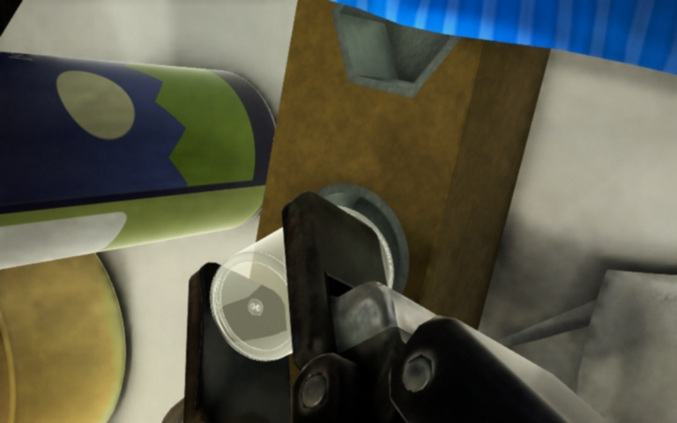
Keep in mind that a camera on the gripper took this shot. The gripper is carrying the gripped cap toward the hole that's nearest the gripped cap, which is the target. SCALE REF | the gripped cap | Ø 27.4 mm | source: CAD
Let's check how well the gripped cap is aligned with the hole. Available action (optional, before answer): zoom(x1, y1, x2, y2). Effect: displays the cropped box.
zoom(150, 100, 450, 400)
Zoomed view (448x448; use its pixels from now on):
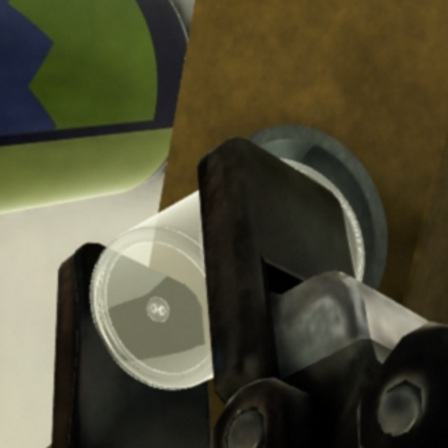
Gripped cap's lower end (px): (280, 248)
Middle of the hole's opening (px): (292, 231)
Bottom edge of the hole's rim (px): (317, 322)
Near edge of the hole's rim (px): (370, 210)
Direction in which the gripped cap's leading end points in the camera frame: [0.46, -0.16, 0.87]
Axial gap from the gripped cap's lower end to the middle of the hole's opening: 4.7 mm
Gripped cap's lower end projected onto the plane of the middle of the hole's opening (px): (297, 243)

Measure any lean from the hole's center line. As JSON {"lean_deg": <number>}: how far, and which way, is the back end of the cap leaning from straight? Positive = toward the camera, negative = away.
{"lean_deg": 5}

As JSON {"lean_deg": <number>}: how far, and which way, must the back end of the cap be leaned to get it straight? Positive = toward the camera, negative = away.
{"lean_deg": -5}

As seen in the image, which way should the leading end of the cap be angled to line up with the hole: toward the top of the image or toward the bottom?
bottom

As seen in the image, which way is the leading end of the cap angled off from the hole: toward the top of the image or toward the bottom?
top
